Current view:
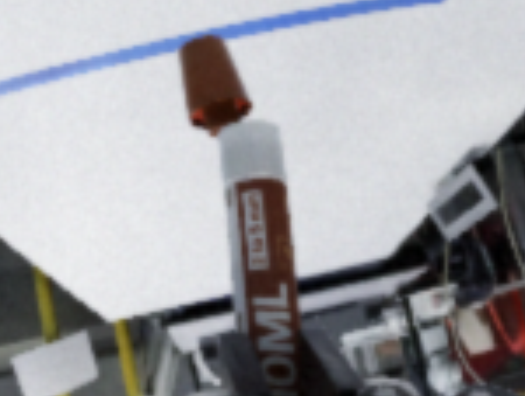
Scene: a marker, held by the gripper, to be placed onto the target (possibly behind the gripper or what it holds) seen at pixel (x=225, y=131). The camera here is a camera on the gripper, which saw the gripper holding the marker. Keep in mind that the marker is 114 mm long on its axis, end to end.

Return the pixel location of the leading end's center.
(249, 132)
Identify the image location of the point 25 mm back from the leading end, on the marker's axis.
(258, 217)
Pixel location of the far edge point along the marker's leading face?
(251, 144)
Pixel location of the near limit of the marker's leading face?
(246, 119)
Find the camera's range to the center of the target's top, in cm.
19.2 cm
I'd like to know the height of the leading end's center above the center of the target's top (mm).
2 mm
